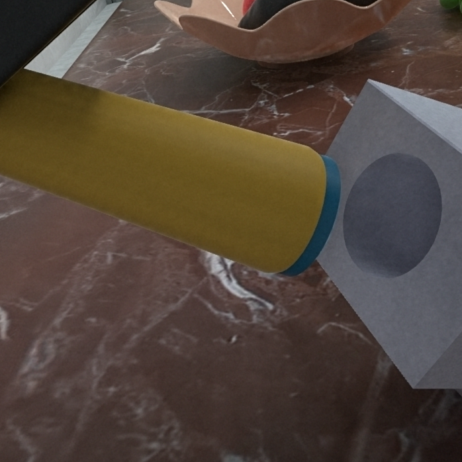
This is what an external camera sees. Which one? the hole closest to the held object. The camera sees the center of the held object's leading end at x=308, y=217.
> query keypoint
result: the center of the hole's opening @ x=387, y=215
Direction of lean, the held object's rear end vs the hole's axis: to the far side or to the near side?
Far side
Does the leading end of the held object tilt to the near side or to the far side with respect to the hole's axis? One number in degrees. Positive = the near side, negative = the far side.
13
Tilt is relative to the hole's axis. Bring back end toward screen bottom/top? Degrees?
Toward screen bottom, 7°
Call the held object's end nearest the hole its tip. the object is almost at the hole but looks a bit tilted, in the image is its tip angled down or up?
its tip is angled down.
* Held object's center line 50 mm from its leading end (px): x=79, y=143
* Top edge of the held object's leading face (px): x=328, y=157
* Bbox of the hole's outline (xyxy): [342, 153, 441, 278]
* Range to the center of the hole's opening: 14.3 cm
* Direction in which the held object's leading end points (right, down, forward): [0.93, 0.27, 0.24]
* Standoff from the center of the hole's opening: 21.5 mm
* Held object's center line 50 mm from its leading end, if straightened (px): x=83, y=180
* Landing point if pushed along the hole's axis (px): x=382, y=229
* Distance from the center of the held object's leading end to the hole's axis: 3.4 mm
